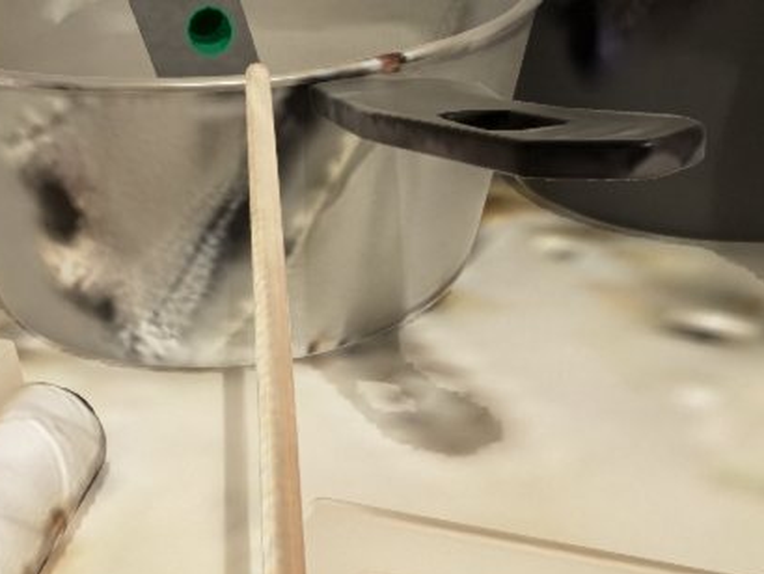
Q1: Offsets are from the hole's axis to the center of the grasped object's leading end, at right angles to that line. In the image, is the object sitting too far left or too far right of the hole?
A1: Right

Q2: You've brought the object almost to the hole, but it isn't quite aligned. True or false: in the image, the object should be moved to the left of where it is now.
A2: True

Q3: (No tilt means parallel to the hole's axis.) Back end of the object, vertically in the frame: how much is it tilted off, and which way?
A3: 4.4°, down

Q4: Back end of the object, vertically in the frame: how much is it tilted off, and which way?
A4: 4.4°, down

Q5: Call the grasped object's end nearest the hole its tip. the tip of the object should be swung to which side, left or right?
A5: left

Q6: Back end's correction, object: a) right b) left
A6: a

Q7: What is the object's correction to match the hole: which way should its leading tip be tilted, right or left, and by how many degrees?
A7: Left, 7.7 degrees

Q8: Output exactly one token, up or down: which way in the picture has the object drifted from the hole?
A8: up

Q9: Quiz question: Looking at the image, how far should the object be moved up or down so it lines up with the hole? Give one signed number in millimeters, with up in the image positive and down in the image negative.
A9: -5.0 mm

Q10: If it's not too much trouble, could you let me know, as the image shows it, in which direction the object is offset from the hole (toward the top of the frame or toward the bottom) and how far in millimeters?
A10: Toward the top of the frame, 5.0 mm
